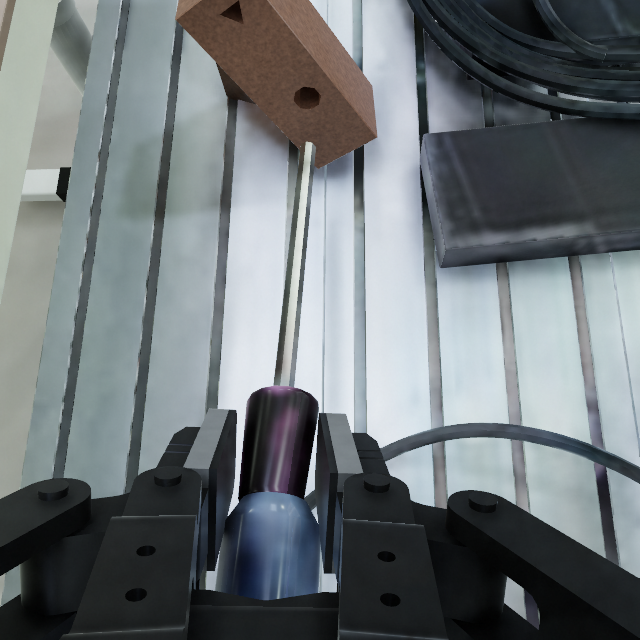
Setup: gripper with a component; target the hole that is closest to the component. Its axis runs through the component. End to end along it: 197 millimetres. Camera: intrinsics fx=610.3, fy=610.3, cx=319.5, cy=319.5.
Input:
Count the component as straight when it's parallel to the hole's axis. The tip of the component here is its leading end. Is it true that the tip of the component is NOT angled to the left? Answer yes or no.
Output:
yes
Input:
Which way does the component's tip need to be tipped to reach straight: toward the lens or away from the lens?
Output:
Toward the lens, by 2°.
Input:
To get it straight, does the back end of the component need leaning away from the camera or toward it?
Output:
Away from the camera
